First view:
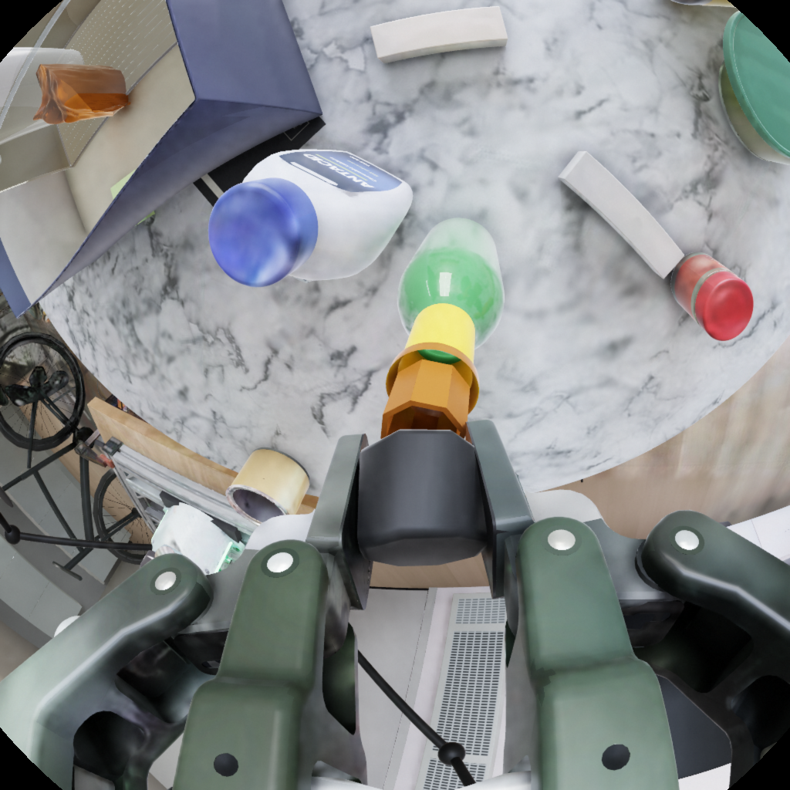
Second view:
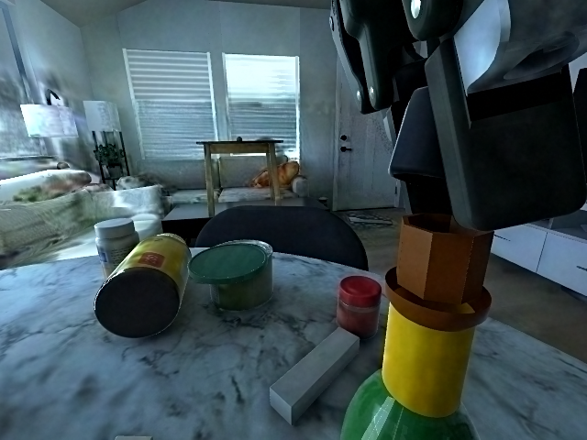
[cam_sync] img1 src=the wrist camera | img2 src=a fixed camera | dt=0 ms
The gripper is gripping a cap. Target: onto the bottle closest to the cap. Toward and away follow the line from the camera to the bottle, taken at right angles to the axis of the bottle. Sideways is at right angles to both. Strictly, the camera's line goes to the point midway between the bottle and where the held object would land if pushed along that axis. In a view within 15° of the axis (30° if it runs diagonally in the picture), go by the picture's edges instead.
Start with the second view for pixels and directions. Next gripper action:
Tilt the cap's back end 8 degrees to the left and 16 degrees nearer to the camera, pivoting on its leading end. Move the cap 3.1 mm to the right. Then guide it straight on.
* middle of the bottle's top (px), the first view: (421, 435)
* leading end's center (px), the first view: (419, 458)
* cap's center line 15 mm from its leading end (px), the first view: (422, 523)
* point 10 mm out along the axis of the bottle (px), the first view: (415, 465)
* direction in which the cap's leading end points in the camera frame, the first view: [-0.02, -0.77, 0.64]
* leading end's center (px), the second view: (436, 184)
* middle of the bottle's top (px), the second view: (443, 222)
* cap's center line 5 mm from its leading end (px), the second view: (442, 165)
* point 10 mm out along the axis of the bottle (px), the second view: (449, 186)
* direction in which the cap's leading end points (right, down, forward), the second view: [-0.25, 0.96, 0.11]
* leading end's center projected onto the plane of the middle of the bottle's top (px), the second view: (431, 221)
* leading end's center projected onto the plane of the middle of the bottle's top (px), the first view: (425, 427)
